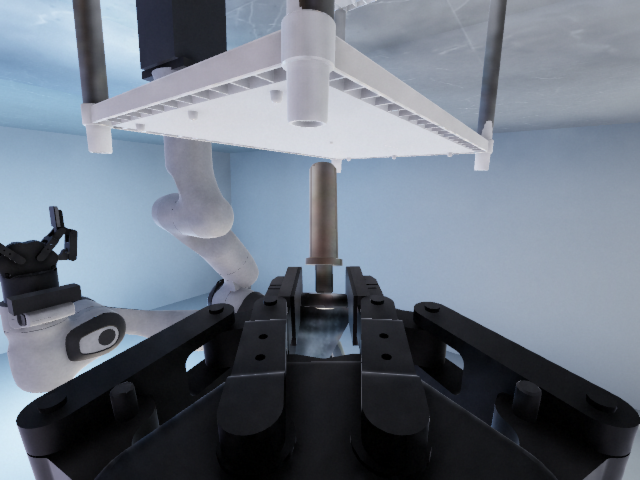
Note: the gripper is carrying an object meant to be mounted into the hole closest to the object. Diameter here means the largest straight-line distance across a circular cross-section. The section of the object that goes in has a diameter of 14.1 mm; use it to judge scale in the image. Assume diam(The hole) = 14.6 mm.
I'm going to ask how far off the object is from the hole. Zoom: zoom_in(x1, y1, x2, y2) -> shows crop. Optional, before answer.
zoom_in(230, 70, 430, 270)
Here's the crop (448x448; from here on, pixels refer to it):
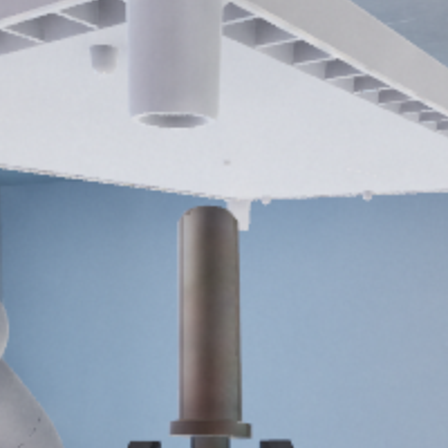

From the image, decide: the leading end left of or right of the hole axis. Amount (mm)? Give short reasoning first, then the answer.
Leading end at (208, 212), hole at (173, 120)
Gap along the axis ≈ 19.6 mm
Pushed straight in, it lands at (210, 121)
Its miss has a component of 36.5 px right
Scale that way ≈ 4.49 px/mm
Offset = 36.5 / 4.49 = 8.1 mm
Final answer: 8.1 mm right

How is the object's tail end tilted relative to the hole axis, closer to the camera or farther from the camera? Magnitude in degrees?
13 degrees closer
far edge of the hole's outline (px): (174, 127)
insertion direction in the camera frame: [0.02, -0.99, -0.17]
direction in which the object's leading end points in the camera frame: [0.02, -1.00, 0.06]
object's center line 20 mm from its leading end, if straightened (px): (206, 300)
